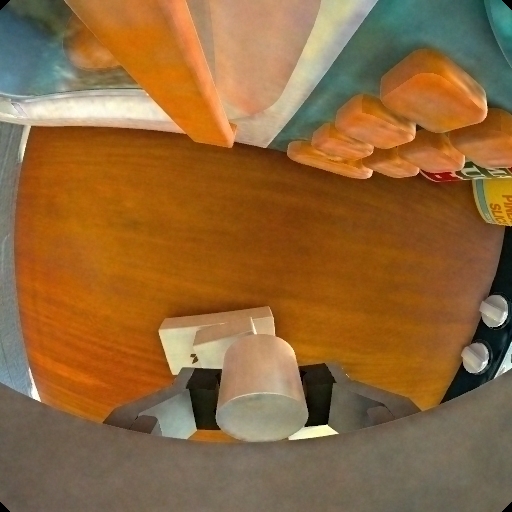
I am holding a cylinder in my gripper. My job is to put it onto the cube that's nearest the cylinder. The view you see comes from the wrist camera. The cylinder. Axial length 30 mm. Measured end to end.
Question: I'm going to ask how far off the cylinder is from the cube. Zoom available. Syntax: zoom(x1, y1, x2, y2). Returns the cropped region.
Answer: zoom(110, 210, 370, 470)
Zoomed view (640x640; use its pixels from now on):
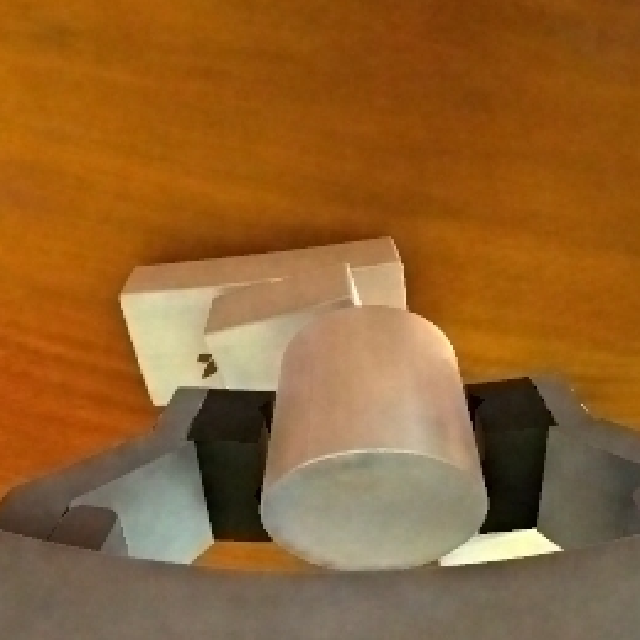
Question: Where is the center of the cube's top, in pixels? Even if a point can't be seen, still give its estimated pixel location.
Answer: [301, 378]
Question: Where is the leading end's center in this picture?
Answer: [368, 374]
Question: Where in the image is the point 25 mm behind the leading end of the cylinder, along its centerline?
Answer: [373, 492]
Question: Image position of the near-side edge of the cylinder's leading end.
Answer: [363, 303]
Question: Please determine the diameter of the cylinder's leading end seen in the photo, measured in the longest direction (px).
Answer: 176 px
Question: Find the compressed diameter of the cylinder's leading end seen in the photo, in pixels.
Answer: 128 px
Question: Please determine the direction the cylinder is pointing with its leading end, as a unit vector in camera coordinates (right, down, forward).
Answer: [-0.01, -0.29, 0.96]
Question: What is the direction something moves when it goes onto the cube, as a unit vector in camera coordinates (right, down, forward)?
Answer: [-0.10, -0.20, 0.98]
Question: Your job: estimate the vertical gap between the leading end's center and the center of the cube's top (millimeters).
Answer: 14 mm
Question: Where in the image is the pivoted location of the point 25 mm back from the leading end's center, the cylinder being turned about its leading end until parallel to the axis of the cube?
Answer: [390, 481]
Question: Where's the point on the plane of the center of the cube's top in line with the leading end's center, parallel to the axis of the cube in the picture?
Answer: [360, 329]
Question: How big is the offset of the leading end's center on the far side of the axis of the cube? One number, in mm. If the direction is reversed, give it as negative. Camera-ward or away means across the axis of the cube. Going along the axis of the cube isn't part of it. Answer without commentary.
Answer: -10
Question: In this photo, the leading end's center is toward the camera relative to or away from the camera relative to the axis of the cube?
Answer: Toward
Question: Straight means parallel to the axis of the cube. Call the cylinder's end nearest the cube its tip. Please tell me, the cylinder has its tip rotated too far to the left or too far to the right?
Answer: Too far to the right.
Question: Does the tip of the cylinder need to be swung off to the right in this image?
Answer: No.
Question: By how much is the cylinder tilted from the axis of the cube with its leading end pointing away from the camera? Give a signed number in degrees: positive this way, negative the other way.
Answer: -5
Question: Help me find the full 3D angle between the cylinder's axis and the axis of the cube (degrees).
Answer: 7 degrees
